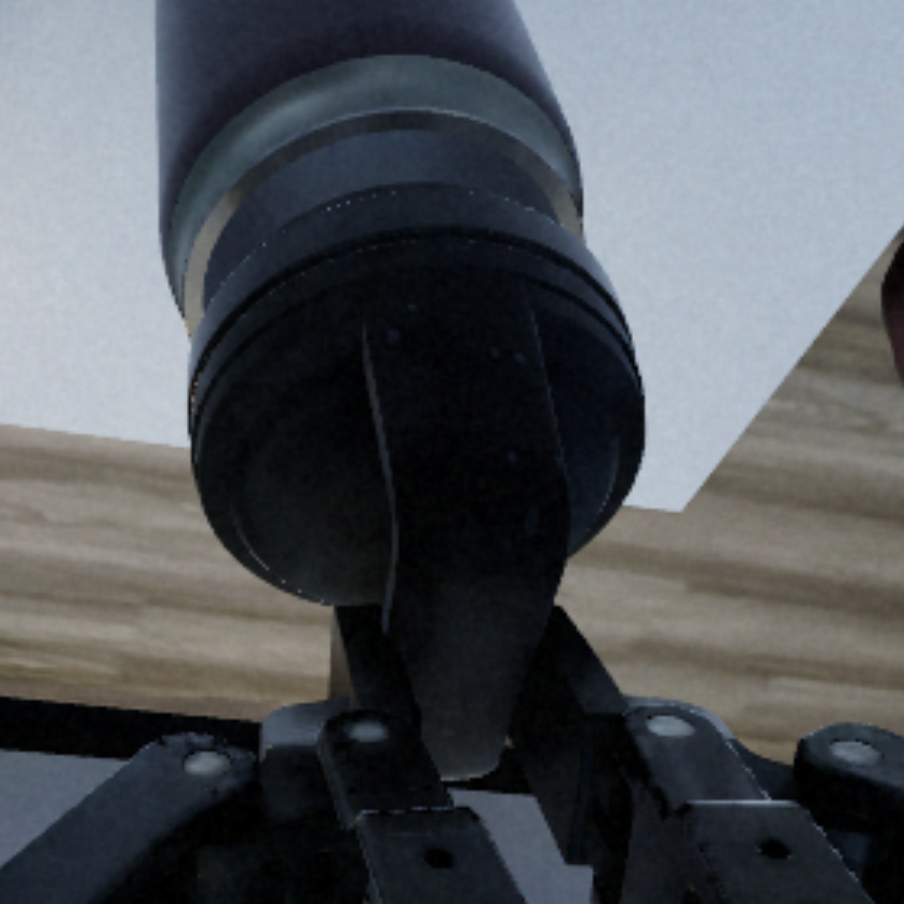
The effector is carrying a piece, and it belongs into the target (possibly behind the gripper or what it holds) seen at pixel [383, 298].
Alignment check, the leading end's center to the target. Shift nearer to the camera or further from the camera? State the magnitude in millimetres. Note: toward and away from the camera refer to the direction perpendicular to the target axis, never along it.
further, 1.0 mm

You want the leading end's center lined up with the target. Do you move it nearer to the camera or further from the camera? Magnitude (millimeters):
further, 1.0 mm

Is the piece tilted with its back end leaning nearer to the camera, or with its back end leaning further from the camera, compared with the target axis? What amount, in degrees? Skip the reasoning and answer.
nearer, 1°

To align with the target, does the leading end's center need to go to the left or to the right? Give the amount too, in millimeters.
left, 0.7 mm

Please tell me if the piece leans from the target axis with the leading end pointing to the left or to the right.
right

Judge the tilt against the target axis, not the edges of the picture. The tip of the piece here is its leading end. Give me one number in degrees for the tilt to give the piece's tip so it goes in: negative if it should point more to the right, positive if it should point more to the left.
+2°
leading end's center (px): (398, 351)
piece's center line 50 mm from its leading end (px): (433, 560)
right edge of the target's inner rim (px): (567, 253)
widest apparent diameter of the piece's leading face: 386 px
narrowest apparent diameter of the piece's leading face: 293 px
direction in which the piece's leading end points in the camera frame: [-0.04, -0.78, 0.63]
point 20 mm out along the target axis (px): (397, 366)
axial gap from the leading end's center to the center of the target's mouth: 17.1 mm
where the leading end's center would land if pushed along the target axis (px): (386, 293)
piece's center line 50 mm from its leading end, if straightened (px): (442, 561)
